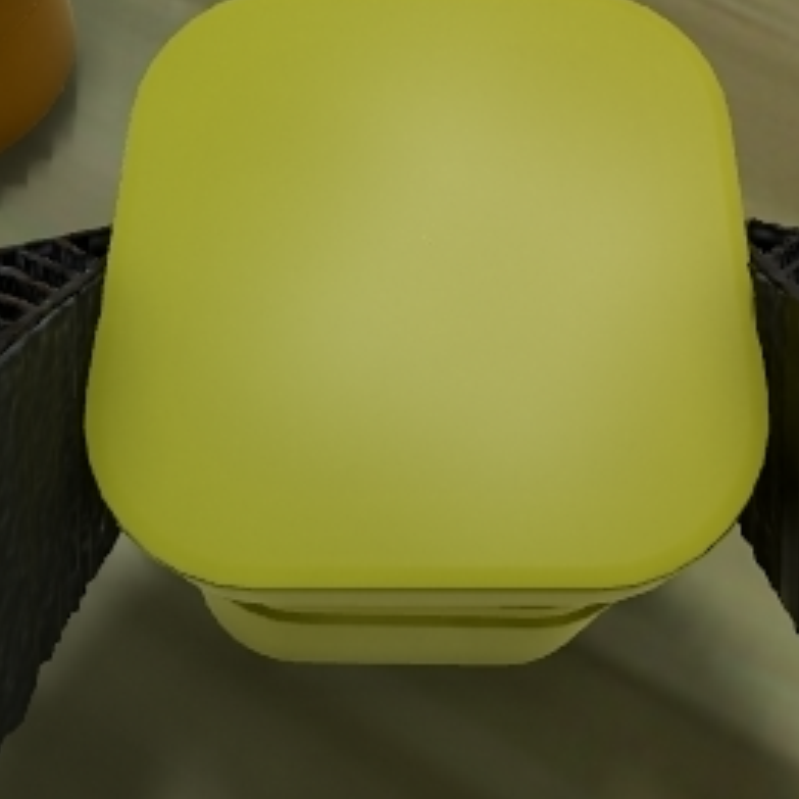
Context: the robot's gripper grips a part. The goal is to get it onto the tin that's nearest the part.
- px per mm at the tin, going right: 8.5
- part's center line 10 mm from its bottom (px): (429, 247)
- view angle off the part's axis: 19.6°
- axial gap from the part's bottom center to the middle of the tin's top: 28.5 mm
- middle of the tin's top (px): (427, 360)
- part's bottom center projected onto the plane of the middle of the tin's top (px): (406, 395)
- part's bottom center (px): (430, 287)

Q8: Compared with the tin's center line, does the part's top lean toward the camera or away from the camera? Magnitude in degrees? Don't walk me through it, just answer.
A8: toward, 7.1°

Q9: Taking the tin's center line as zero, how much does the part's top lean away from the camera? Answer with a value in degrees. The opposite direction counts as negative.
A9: -7.1

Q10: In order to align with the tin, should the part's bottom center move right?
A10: yes

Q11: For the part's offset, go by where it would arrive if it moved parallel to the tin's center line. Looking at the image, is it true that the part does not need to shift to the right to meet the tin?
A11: No

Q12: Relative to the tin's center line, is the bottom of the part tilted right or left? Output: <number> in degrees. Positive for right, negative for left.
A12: 4.5

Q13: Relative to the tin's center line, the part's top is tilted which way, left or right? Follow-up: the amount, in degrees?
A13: left, 4.5°

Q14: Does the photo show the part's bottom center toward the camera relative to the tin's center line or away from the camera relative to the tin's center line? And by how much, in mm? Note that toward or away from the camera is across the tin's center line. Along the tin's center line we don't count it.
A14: toward, 4.7 mm

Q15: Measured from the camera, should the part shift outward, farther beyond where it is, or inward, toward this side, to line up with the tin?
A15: Outward
